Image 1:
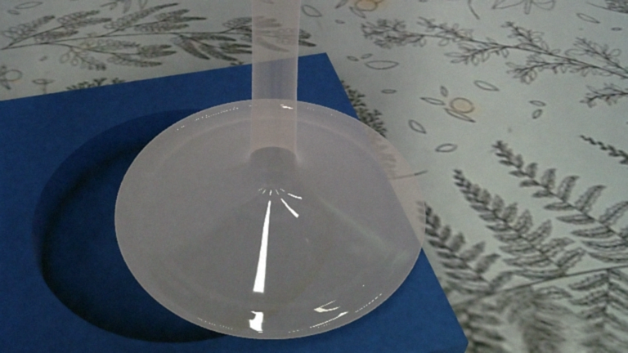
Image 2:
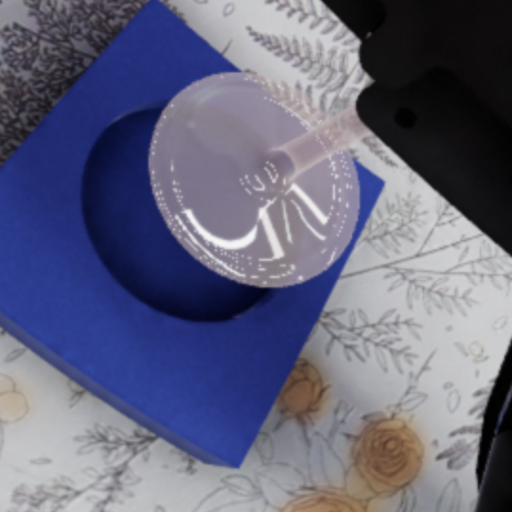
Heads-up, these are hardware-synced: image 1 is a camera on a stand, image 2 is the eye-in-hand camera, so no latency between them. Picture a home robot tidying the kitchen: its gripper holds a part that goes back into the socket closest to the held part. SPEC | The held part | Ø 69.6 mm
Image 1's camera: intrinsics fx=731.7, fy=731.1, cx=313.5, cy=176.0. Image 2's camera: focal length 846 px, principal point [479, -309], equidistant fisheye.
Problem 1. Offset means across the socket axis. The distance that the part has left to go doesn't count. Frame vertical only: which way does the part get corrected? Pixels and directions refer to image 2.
Toward the bottom
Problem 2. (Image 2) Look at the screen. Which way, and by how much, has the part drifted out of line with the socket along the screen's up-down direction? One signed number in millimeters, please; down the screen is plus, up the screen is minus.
-14 mm
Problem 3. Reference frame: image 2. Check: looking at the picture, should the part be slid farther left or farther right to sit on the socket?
Farther left
